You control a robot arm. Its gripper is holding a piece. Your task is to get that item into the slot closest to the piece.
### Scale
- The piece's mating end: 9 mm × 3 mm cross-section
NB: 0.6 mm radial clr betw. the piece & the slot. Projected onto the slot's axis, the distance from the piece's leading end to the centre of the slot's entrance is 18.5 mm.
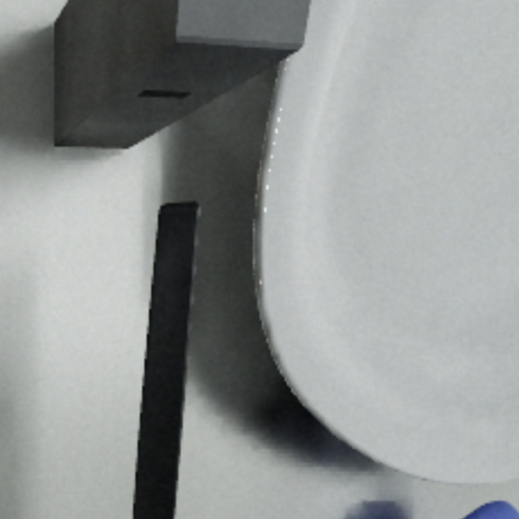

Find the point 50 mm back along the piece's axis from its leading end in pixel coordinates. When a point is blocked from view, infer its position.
[159, 441]
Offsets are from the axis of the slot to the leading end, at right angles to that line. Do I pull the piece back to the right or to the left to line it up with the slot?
left
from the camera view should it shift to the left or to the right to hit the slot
to the left
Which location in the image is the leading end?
[179, 202]
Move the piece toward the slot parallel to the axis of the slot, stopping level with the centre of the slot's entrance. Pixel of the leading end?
[190, 90]
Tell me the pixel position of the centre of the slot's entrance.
[164, 94]
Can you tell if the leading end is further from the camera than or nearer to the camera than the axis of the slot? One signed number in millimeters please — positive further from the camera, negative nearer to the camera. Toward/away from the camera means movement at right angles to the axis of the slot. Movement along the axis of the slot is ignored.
-1.8
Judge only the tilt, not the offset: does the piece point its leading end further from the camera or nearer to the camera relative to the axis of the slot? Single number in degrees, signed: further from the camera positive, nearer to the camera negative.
4
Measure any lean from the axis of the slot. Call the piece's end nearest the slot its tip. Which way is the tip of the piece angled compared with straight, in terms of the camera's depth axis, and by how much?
Away from the camera, 4°
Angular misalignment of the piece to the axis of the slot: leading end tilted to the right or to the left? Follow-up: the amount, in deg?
0°
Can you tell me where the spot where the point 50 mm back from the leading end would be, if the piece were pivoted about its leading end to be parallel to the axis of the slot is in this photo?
[158, 438]
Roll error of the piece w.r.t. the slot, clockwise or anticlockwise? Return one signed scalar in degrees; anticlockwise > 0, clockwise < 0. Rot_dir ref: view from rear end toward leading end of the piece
30
